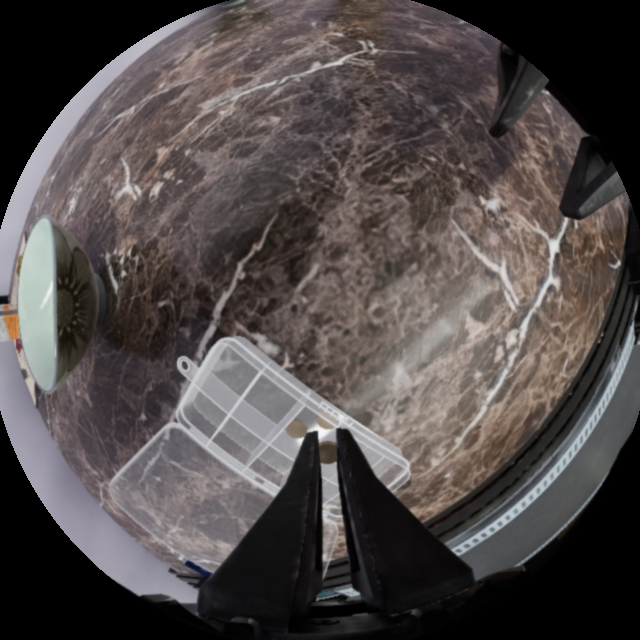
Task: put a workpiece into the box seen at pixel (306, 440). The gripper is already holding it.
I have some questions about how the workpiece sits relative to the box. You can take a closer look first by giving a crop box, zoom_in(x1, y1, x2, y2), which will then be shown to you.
zoom_in(250, 330, 440, 520)
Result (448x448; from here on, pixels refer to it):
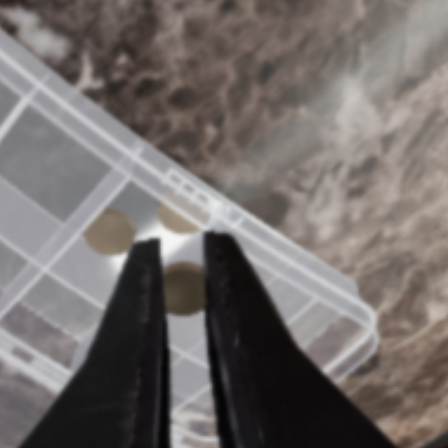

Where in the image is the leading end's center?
(183, 281)

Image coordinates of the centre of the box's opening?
(134, 260)

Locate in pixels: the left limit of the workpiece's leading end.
(153, 279)

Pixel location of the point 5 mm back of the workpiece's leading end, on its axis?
(184, 295)

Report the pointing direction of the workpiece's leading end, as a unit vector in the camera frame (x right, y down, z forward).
[-0.01, -0.05, 1.00]

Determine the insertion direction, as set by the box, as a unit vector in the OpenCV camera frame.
[0.06, -0.09, 0.99]

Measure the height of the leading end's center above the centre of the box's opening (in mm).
3.4 mm

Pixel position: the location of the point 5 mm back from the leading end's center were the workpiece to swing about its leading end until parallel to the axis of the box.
(182, 296)

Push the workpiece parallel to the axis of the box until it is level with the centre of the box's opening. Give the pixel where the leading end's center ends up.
(183, 271)

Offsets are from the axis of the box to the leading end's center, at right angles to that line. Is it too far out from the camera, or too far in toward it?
Too far out from the camera, 1.6 mm.

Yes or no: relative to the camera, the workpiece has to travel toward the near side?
Yes
